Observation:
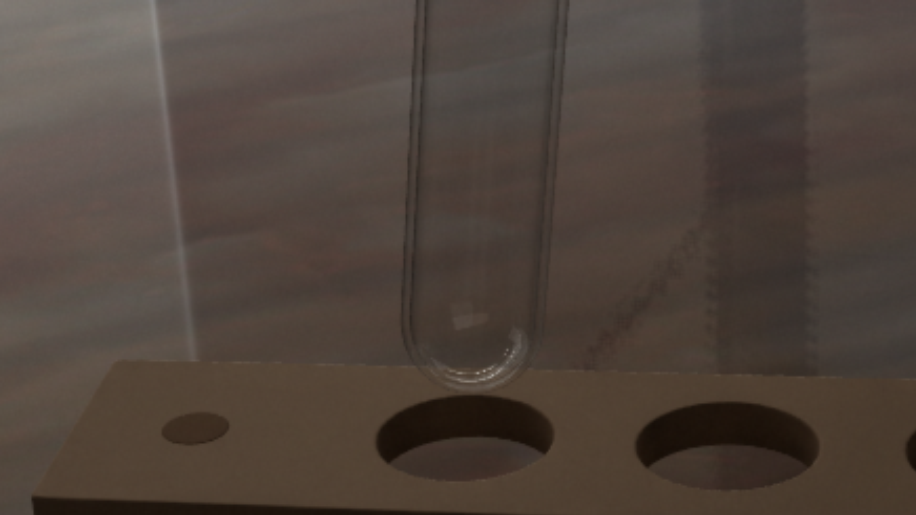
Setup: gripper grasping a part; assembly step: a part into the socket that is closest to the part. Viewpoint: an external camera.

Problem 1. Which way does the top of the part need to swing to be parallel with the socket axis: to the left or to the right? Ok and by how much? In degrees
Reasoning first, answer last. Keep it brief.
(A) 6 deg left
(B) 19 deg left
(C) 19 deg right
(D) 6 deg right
Lower end at (468, 386)
30 mm back along its center line: (484, 135)
If it were straight, that would be at (453, 138)
The difference has a component of 30.4 px to the right
At about 9.34 px/mm, that's 30.4 / 9.34 = 3.3 mm
Its top leans asin(3.3 / 30) = 6° that way, so its lower end points to the left
Answer: A
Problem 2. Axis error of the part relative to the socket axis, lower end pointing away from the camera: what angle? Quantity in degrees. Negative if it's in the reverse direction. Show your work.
If it were straight, the part would be seen about 63° from end-on
It's seen about 64° from end-on
Its top leans 64 - 63 = 1° further from the camera, so its lower end points nearer to the camera
Answer: -1
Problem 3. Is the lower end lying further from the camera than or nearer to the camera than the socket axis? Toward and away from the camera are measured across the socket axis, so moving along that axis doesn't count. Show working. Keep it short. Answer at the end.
Lower end at (468, 386), socket at (465, 436)
Gap along the axis ≈ 2.8 mm
Pushed straight in, it lands at (469, 409)
Its miss has a component of 27.3 px further from the camera
Scale that way ≈ 4.2 px/mm
Offset = 27.3 / 4.2 = 6.5 mm
Answer: further
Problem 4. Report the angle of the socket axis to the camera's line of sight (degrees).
62
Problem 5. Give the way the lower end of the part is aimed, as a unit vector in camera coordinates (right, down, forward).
[-0.04, 0.90, 0.44]
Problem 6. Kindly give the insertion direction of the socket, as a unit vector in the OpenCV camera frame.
[0.07, 0.89, 0.45]
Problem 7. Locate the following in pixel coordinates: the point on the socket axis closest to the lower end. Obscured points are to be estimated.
(463, 414)
